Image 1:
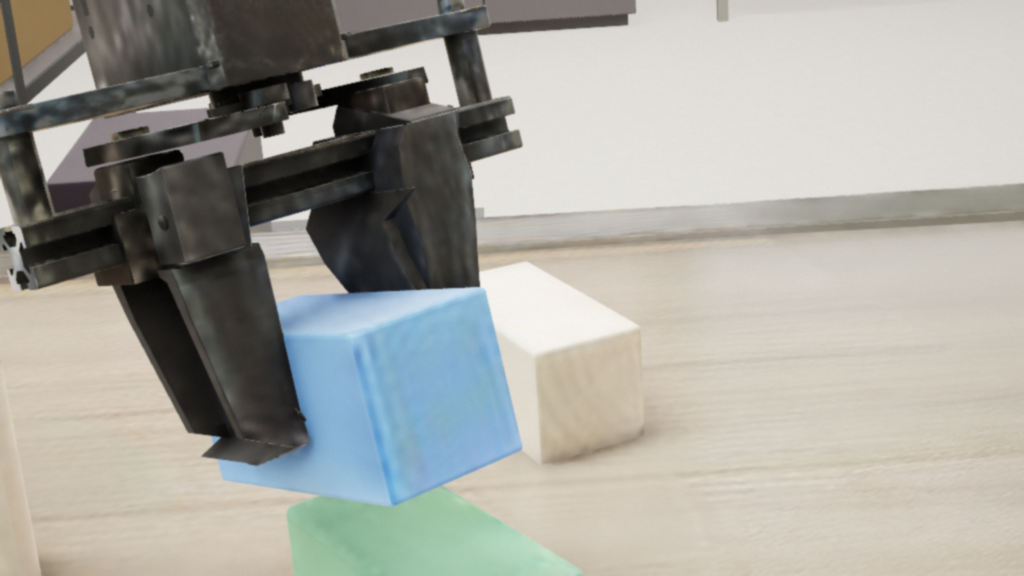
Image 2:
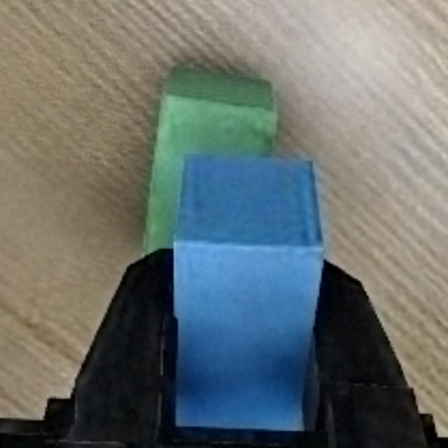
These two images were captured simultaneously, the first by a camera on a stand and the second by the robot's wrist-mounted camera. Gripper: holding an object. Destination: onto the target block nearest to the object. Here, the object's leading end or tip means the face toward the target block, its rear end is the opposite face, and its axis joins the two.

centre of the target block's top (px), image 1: (426, 536)
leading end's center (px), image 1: (364, 466)
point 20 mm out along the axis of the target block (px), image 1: (417, 437)
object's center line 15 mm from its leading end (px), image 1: (344, 386)
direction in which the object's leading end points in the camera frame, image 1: [0.23, 0.96, 0.15]
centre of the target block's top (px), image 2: (204, 210)
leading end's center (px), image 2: (241, 257)
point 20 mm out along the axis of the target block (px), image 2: (201, 247)
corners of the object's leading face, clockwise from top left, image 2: (184, 151), (314, 158), (289, 347), (178, 341)
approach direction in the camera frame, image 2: [0.00, -0.24, 0.97]
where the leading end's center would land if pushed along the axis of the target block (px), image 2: (240, 226)
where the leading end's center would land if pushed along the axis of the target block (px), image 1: (373, 547)
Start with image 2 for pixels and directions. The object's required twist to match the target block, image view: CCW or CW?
CW
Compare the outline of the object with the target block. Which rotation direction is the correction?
Clockwise
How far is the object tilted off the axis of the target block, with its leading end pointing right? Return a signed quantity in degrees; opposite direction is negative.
0
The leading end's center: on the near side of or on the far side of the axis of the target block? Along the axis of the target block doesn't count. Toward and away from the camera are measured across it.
far side
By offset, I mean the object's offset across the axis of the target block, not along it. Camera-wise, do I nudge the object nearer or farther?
nearer
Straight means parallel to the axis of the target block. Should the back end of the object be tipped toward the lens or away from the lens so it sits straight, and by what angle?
Toward the lens, 15°
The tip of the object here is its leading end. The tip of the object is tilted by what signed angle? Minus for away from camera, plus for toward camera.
+15°
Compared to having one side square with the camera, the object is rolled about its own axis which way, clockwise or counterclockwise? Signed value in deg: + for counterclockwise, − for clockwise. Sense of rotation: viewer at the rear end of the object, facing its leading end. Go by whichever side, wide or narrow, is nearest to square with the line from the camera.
-3
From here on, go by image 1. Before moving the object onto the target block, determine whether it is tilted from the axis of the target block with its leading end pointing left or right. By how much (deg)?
right, 8°
